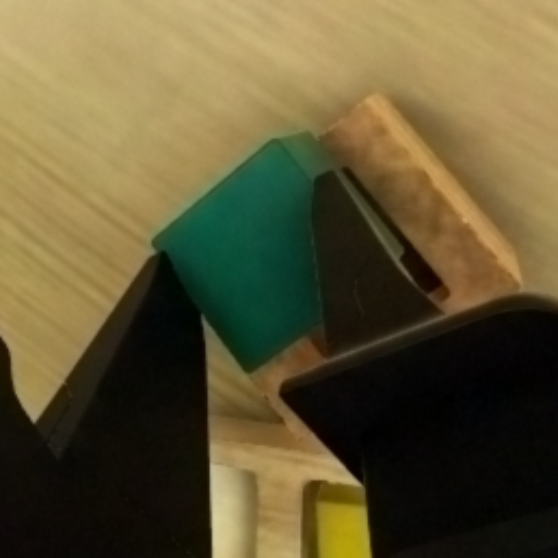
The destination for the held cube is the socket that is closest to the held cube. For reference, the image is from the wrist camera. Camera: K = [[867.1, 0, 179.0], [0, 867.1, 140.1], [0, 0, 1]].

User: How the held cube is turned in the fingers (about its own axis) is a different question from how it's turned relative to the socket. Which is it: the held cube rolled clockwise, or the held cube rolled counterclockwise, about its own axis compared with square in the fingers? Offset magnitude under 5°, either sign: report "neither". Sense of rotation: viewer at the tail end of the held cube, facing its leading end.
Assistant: counterclockwise
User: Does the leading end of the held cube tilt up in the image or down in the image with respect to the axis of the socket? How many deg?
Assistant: down, 1°
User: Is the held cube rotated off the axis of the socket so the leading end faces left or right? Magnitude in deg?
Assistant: right, 5°
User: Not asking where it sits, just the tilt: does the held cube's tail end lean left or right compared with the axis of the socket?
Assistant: left
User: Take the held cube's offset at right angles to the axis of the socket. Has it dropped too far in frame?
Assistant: No
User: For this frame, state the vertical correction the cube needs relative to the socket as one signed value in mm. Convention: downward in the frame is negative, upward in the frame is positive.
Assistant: -9 mm
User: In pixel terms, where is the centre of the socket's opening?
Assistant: (332, 278)
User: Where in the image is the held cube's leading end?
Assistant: (295, 235)
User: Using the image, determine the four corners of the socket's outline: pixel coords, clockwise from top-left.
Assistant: (220, 263), (346, 164), (453, 294), (318, 387)
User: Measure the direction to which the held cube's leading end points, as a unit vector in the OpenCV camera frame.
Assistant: [0.39, -0.08, 0.92]
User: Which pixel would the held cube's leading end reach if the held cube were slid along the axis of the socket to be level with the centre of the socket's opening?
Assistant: (297, 232)
